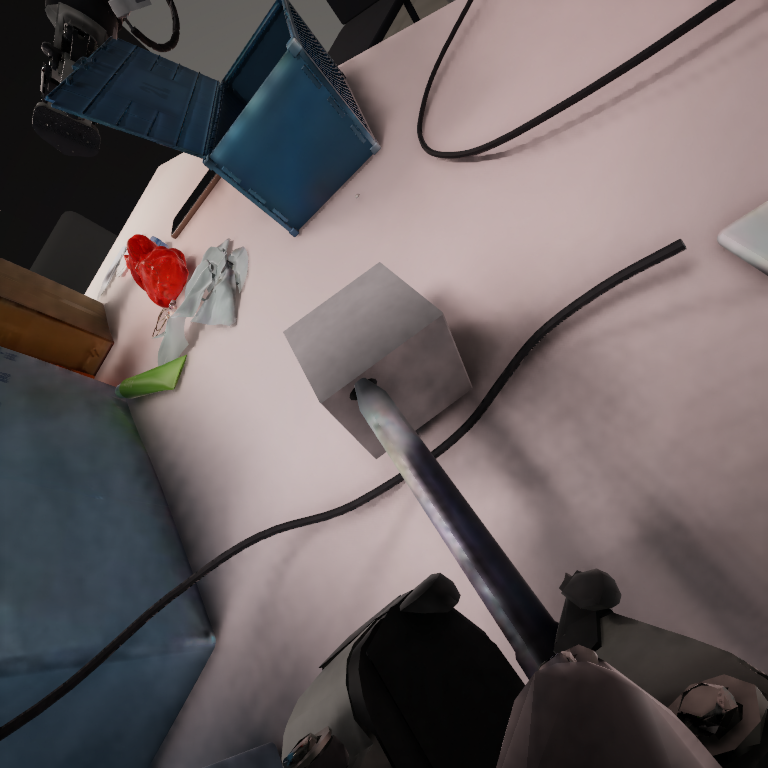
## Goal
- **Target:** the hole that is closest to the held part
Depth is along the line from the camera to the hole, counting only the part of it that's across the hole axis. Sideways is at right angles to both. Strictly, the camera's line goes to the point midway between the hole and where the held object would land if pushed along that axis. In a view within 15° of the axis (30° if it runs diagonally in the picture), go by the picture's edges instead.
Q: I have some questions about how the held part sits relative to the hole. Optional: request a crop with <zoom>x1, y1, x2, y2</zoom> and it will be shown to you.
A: <zoom>280, 310, 450, 480</zoom>
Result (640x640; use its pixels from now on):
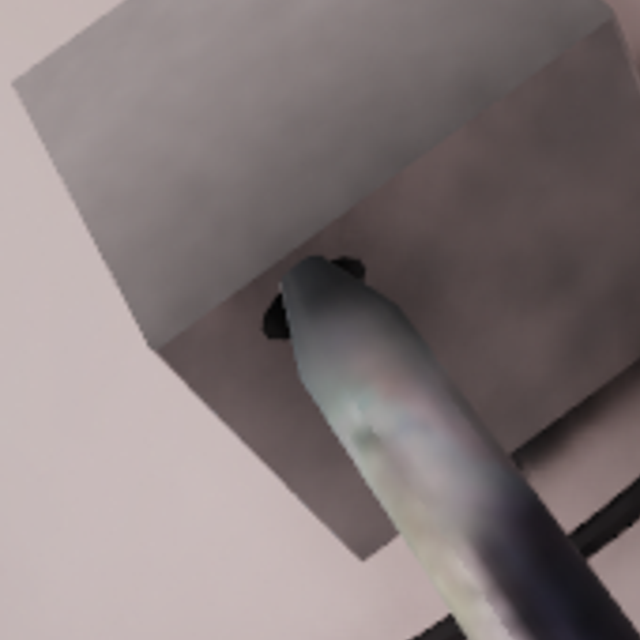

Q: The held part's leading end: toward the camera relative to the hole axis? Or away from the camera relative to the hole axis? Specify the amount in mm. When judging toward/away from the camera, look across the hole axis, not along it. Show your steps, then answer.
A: Leading end at (301, 271), hole at (313, 299)
Gap along the axis ≈ 2.5 mm
Pushed straight in, it lands at (291, 256)
Its miss has a component of 48.5 px toward the camera
Scale that way ≈ 7.52 px/mm
Offset = 48.5 / 7.52 = 6.4 mm
Answer: toward, 6.4 mm

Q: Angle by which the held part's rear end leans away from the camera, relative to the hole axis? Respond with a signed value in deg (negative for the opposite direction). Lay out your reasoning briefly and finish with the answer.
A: Leading end at (301, 271)
30 mm back along its center line: (470, 514)
If it were straight, that would be at (453, 492)
The difference has a component of 30.2 px away from the camera
At about 7.28 px/mm, that's 30.2 / 7.28 = 4.1 mm
Its rear end leans asin(4.1 / 30) = 8° that way, so its leading end points toward the camera
Answer: 8

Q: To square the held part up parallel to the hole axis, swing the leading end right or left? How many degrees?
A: 0°

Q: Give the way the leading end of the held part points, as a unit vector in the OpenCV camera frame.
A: [-0.49, -0.65, 0.58]

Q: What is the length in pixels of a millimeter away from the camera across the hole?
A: 7.3
